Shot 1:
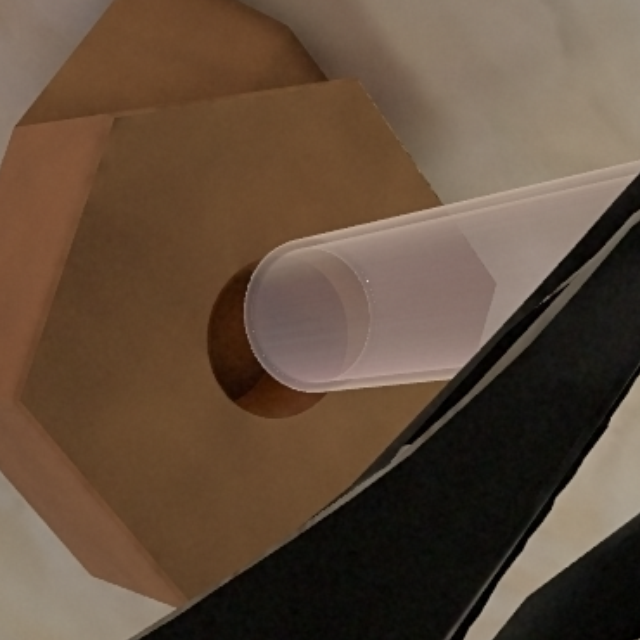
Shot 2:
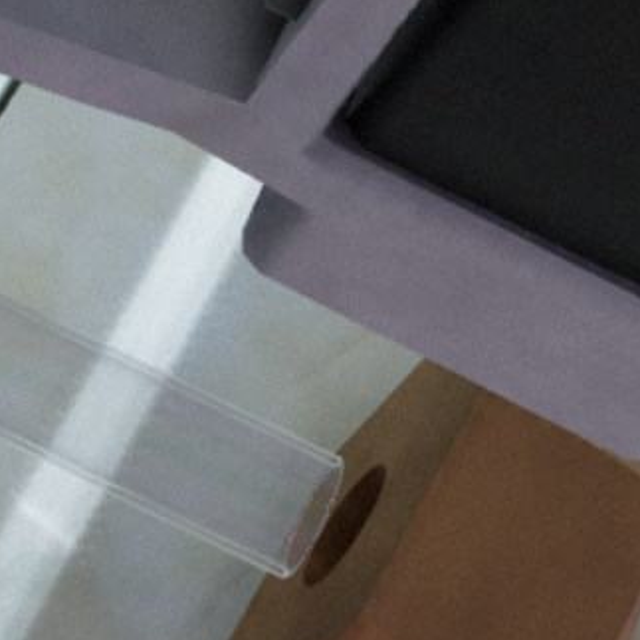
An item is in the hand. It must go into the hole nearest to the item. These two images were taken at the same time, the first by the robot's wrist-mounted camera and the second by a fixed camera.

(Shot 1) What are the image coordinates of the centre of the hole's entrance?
[279, 337]

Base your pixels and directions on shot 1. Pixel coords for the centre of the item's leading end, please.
[311, 315]

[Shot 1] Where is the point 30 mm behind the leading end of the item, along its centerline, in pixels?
[489, 285]

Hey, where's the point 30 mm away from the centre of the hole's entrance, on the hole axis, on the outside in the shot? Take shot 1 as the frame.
[457, 352]

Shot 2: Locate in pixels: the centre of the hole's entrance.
[344, 525]

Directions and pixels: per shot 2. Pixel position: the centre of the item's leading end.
[312, 518]

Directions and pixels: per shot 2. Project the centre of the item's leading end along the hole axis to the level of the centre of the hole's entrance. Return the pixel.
[333, 531]

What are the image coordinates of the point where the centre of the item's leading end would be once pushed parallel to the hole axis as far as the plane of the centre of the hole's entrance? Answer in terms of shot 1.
[296, 314]

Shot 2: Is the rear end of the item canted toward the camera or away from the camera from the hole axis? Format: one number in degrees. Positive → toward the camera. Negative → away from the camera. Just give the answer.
-2

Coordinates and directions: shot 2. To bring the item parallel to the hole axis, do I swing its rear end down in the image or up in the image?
Up

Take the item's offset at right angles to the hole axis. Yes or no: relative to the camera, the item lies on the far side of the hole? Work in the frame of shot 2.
Yes

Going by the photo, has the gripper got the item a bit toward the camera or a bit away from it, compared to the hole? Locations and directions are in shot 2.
A bit away from the camera, 2.8 mm.

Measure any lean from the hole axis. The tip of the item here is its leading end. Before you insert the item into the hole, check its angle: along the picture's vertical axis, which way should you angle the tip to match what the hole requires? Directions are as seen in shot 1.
Up

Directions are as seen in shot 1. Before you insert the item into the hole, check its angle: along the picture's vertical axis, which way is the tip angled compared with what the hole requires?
Down

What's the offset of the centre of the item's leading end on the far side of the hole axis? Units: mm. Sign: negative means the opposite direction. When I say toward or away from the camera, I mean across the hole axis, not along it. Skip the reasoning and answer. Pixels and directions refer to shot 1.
1.8
